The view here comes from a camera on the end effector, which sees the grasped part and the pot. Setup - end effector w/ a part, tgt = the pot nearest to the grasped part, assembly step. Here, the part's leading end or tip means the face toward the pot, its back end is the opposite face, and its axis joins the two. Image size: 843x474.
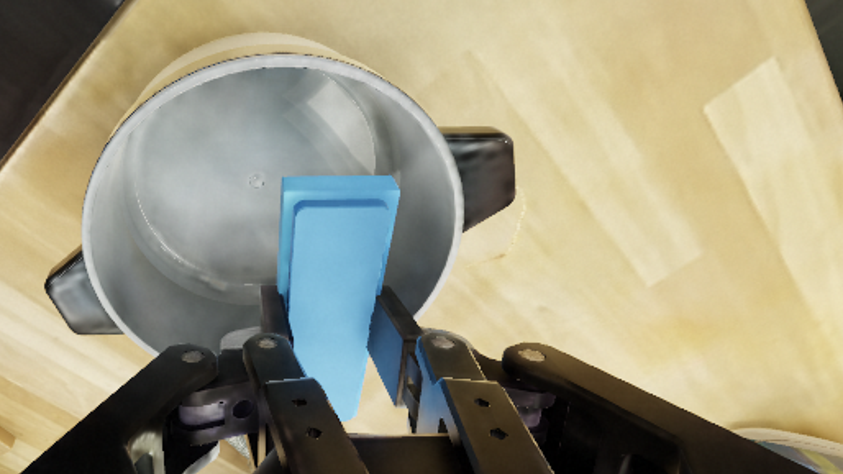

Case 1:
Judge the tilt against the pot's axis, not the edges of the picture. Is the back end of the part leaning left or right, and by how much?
Left, 4°

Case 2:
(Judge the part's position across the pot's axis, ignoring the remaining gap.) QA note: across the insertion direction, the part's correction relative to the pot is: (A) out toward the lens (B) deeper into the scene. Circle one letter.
A

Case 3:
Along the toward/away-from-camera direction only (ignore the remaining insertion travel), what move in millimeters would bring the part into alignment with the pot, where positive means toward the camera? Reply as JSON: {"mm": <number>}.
{"mm": 21}

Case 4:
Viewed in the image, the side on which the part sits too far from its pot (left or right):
Right

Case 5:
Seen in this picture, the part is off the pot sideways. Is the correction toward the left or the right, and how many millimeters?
Toward the left, 12 mm

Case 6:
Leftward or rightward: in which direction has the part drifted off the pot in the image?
Rightward
